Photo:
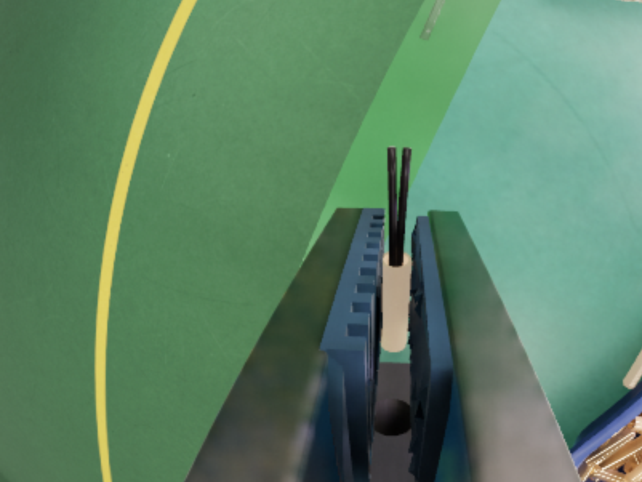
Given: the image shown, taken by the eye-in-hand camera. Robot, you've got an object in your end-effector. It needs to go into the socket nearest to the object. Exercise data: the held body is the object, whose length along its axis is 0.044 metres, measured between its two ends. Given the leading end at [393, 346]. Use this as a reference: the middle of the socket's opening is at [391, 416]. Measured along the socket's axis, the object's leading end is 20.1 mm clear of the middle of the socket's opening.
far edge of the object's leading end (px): [393, 336]
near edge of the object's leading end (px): [393, 355]
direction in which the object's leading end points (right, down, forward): [-0.03, 0.84, 0.54]
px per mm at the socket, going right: 4.1
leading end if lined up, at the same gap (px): [392, 360]
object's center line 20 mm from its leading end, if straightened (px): [395, 267]
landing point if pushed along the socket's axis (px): [392, 403]
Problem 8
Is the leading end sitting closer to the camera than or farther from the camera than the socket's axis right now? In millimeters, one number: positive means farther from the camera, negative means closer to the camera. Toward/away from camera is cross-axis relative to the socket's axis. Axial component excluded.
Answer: 4.4
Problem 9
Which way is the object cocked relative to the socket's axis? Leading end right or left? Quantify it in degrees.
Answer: 0 deg
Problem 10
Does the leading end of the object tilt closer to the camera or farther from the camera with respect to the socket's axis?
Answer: farther
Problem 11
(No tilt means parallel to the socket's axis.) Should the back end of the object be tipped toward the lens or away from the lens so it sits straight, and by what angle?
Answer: Away from the lens, 5°
